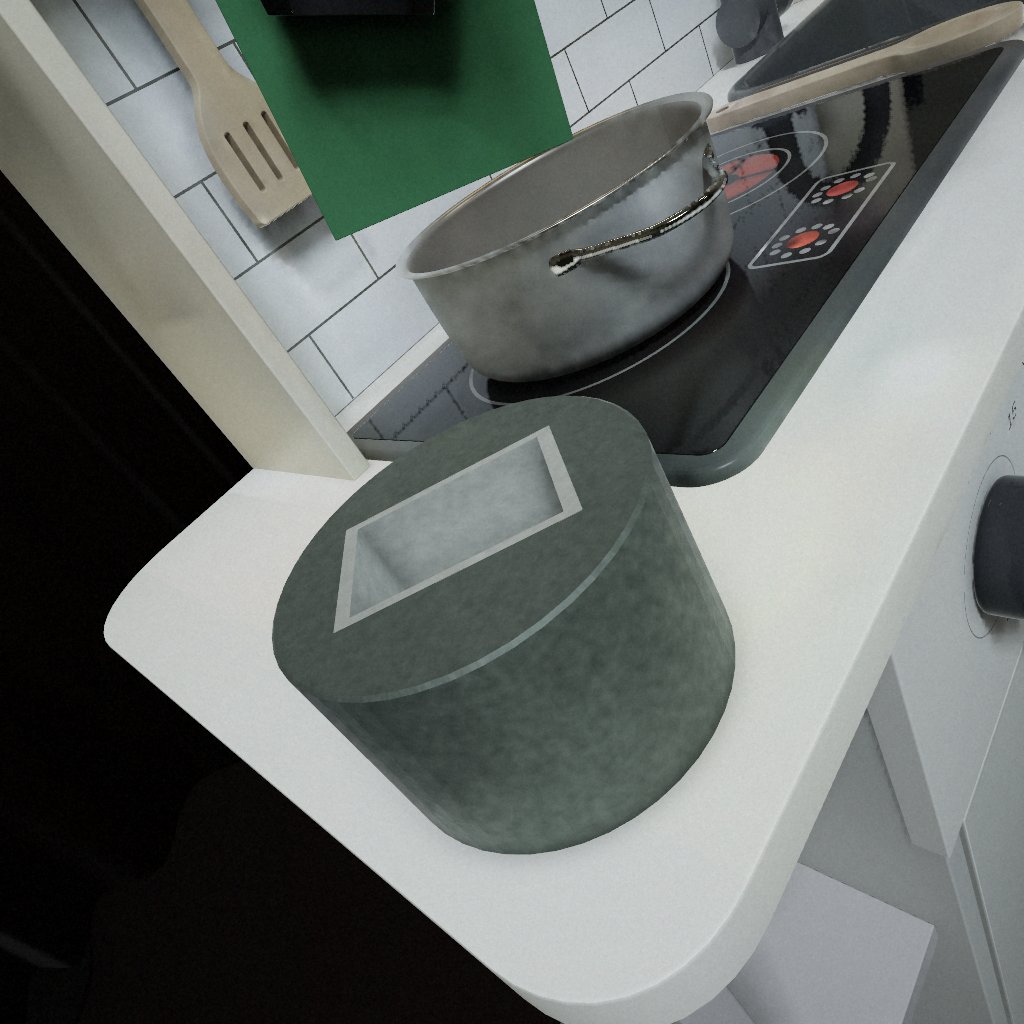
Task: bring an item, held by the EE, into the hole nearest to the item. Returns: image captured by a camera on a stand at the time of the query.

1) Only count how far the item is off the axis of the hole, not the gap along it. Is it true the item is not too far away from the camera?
No

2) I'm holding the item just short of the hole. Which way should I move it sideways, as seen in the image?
Left.

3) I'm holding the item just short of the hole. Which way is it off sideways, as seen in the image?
Right.

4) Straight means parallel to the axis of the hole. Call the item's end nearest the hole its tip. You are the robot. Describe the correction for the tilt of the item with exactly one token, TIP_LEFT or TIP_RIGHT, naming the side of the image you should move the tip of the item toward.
TIP_RIGHT

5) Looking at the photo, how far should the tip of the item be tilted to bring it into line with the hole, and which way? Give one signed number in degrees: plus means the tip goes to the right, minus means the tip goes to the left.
6°

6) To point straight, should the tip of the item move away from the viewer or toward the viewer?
toward

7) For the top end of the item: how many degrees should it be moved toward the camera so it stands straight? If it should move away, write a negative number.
-3°
